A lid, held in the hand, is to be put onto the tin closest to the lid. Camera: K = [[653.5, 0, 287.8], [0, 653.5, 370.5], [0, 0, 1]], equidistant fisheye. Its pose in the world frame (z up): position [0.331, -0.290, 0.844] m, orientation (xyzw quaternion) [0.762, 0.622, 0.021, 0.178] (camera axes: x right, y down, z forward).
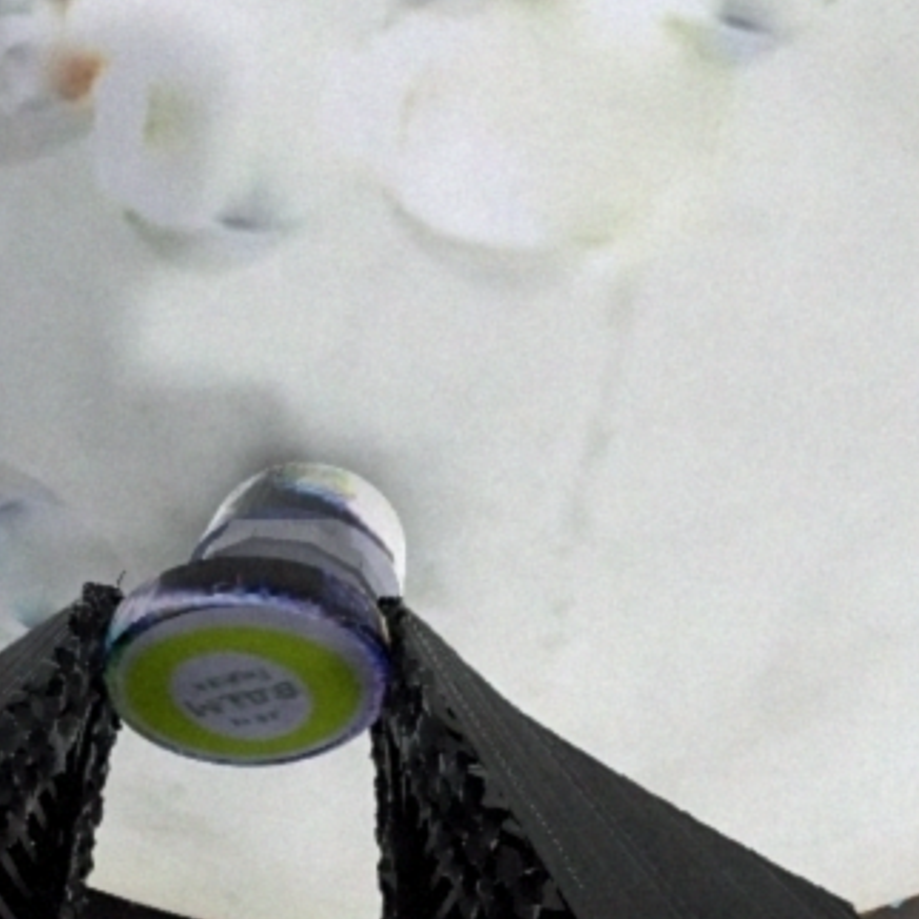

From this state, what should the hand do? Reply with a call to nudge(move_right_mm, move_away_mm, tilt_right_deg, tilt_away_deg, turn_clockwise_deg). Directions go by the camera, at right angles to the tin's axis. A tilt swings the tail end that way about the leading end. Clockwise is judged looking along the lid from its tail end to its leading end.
nudge(3.5, 5.8, -12, -4, 0)

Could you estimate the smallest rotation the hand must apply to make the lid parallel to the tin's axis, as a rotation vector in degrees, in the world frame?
[9, -9, 0]

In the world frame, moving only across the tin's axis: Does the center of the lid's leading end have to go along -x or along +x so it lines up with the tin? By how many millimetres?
6.8 mm +x

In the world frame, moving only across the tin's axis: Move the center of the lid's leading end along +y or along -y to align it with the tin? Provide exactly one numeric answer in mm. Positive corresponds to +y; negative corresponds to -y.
0.4

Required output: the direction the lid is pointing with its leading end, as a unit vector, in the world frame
[-0.16, -0.15, -0.98]

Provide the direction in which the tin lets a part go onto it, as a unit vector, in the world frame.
[0.00, 0.00, -1.00]
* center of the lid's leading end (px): [246, 659]
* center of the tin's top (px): [282, 624]
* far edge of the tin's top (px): [258, 690]
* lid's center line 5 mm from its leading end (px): [244, 686]
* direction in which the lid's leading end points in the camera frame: [0.00, -0.42, 0.91]

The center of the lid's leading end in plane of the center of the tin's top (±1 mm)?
no
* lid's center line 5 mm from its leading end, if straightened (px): [237, 683]
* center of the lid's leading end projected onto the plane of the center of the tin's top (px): [270, 592]
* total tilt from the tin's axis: 13 deg
